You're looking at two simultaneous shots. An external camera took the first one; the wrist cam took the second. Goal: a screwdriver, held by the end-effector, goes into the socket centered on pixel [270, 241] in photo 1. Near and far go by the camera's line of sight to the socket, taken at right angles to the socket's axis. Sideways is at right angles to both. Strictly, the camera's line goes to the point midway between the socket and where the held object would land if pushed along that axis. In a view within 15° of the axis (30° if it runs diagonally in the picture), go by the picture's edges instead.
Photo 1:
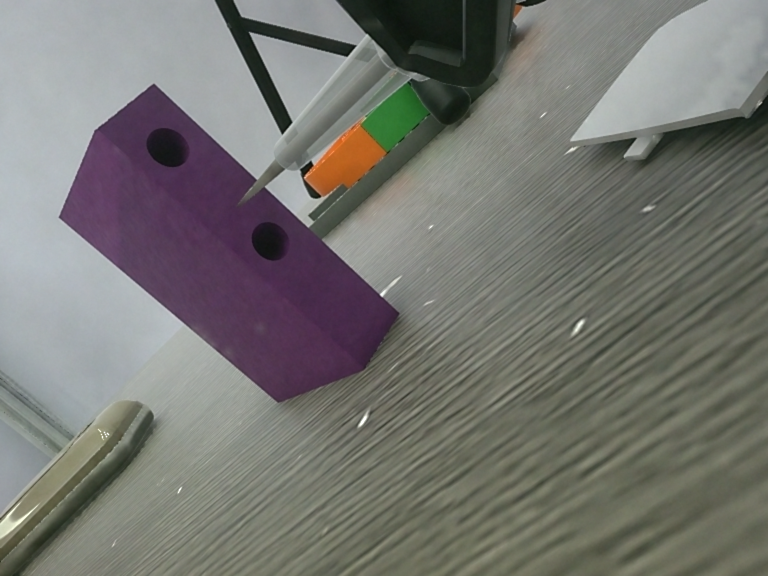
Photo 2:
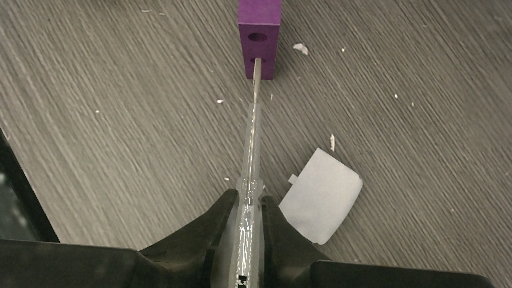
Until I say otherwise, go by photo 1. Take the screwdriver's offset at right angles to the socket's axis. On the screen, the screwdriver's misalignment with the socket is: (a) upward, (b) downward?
(a) upward

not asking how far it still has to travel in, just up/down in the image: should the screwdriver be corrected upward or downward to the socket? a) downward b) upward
a
